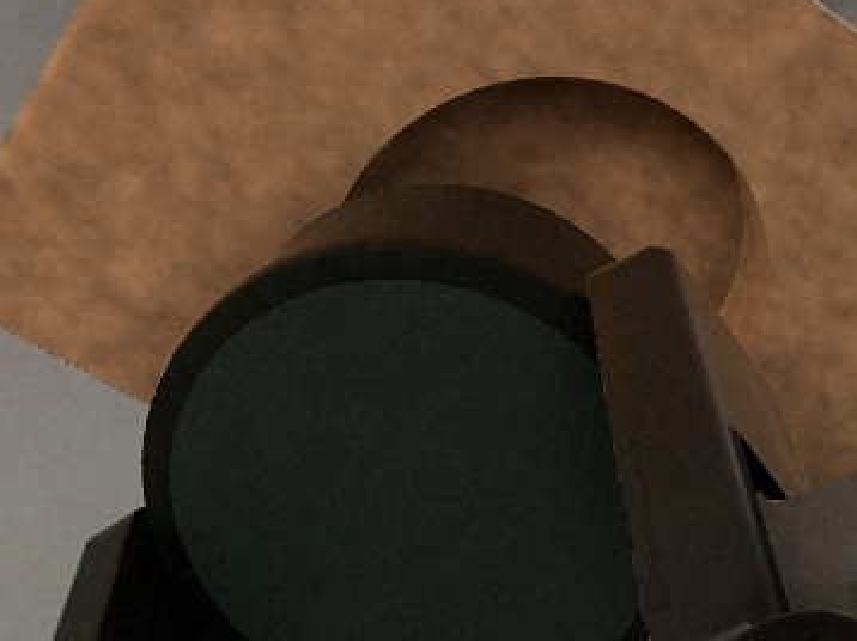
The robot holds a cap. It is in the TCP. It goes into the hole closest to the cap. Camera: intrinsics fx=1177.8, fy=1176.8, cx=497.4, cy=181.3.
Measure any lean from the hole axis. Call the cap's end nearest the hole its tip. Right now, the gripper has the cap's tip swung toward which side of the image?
Right

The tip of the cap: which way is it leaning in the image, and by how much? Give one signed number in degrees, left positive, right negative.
-8.6°

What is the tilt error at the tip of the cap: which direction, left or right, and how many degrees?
Right, 8.6°

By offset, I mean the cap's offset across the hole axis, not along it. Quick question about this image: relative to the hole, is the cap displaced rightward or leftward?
It's displaced leftward.

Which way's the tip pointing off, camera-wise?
Away from the camera.

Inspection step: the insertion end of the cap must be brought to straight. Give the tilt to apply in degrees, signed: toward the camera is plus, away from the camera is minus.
3.7°

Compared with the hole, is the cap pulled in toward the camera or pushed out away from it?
Pushed out

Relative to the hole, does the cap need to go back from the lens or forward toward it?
Forward toward the lens, 8.1 mm.
